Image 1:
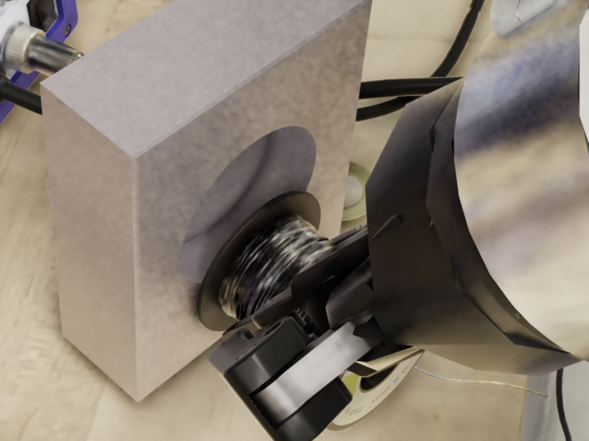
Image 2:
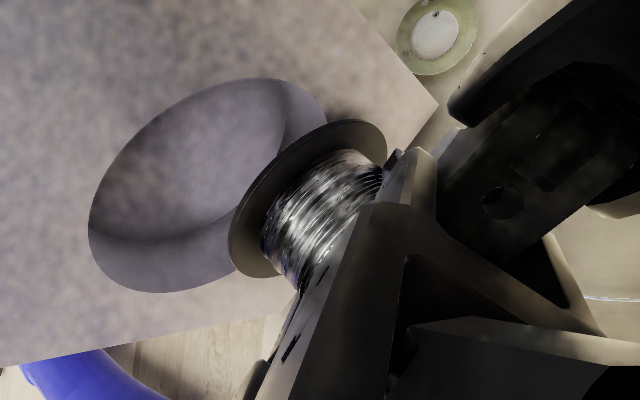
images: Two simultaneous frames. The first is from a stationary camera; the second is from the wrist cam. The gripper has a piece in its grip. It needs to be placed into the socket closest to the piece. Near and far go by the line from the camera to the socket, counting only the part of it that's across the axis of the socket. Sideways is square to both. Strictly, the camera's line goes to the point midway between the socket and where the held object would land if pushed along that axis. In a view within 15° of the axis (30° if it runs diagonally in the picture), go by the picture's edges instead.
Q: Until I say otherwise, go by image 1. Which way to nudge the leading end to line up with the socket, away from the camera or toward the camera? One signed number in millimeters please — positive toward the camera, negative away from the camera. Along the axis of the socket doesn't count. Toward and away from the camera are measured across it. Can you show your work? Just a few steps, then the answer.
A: Image 1: leading end at [257, 259], socket at [250, 206]
Image 2: leading end at [312, 203], socket at [230, 198]
Let g be the gap along the axis, d the offset away from image 1's camera, and s the offset downward in image 1
s ≈ 11.8 mm
In image 1 it looks 12.6 mm out along the axis: 0.9 g + 0.44 d - 0.01 s = 12.6
In image 2 it looks 16.8 mm across the axis (right is positive): 0.86 d - 0.51 s = 16.8
Solving: g = 1.2 mm, d = 26.5 mm
Final answer: 26.5
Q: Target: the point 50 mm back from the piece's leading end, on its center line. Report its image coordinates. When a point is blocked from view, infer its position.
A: [372, 352]
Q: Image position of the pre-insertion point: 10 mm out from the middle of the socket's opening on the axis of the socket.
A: [273, 224]
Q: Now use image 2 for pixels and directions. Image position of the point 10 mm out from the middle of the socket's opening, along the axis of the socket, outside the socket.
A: [254, 227]
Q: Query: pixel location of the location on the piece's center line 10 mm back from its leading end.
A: [335, 226]
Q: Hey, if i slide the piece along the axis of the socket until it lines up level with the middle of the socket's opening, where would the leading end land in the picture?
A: [310, 200]
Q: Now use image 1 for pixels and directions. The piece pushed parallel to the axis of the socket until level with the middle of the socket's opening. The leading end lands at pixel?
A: [255, 257]
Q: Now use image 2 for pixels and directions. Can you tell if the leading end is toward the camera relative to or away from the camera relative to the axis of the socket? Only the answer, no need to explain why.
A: Away
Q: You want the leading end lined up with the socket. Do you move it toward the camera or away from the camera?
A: Toward
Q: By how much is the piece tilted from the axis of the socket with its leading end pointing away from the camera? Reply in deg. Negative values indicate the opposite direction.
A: 0
